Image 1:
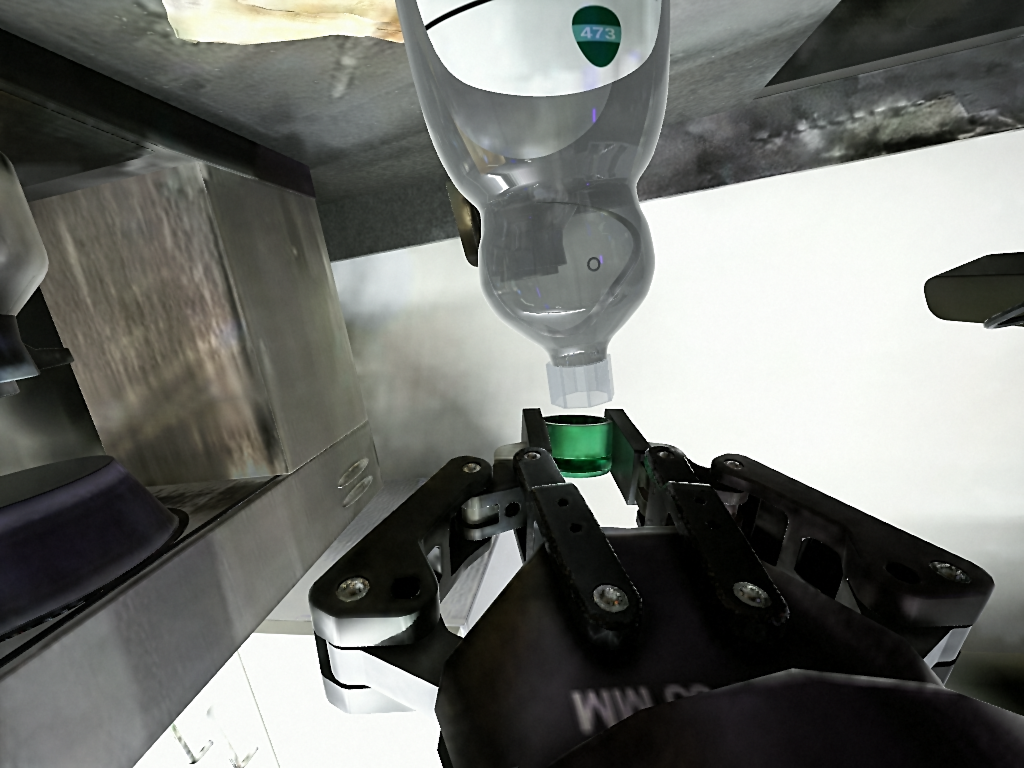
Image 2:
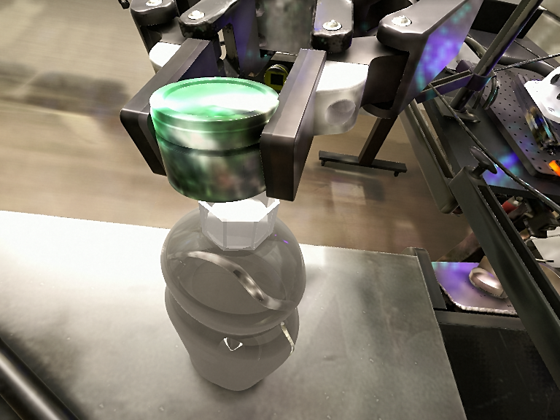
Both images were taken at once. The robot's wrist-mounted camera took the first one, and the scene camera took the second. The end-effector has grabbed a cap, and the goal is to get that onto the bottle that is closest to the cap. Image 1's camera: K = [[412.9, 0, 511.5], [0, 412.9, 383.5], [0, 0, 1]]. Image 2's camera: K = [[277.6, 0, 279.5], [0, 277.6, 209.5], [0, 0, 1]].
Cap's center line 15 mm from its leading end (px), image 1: [574, 456]
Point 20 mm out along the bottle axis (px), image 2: [242, 135]
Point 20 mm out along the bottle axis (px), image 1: [588, 446]
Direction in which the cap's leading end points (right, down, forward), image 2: [-0.05, 0.76, 0.65]
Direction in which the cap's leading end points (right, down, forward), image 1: [-0.01, -1.00, -0.05]

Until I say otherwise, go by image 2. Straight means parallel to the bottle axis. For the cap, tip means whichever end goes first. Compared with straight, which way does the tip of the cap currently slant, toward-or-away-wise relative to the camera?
Toward the camera

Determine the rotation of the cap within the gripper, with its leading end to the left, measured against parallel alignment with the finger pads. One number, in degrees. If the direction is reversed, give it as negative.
0
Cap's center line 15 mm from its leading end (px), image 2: [220, 115]
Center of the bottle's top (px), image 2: [239, 189]
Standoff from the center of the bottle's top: 8.1 mm
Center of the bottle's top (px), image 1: [582, 399]
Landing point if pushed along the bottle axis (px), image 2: [225, 188]
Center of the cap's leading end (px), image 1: [574, 419]
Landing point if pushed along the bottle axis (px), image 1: [571, 400]

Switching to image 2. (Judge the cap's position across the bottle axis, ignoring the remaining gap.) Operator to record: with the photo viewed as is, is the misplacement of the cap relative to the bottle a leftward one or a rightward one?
Leftward

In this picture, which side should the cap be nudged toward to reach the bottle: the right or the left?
It should be nudged toward the right.
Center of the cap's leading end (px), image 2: [225, 168]

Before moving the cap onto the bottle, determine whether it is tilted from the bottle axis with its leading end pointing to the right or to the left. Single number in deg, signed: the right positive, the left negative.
5

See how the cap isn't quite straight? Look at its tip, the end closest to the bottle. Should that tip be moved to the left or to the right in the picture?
Left
